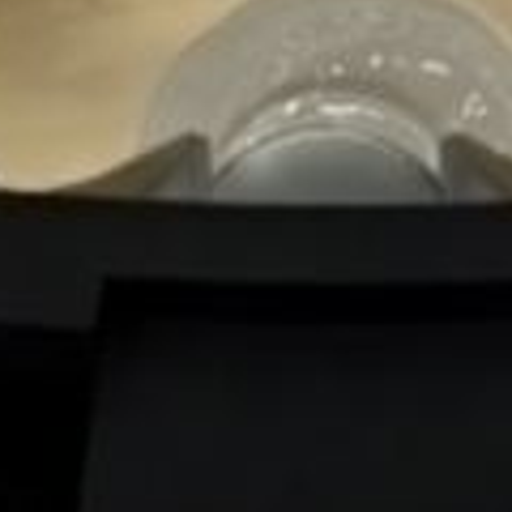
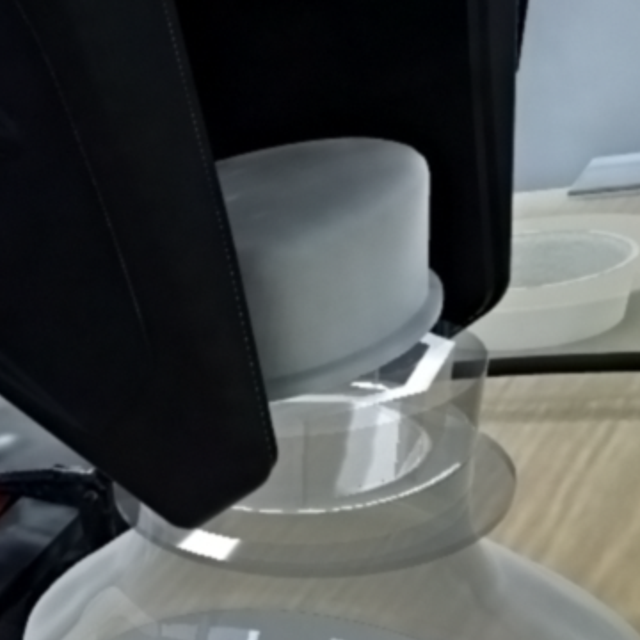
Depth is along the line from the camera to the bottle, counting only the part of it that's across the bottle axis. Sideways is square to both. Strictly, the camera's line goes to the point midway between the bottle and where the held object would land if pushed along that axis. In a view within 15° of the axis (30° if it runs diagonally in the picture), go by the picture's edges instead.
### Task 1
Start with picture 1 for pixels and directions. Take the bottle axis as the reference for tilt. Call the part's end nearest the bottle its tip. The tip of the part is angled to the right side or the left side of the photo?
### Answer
It is angled to the left side.
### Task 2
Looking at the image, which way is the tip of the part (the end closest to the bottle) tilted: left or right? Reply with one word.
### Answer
left
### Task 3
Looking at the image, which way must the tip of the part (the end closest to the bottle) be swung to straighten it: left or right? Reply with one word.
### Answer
right
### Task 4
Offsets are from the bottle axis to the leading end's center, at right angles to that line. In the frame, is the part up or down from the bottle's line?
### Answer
It's down from the line in the frame.
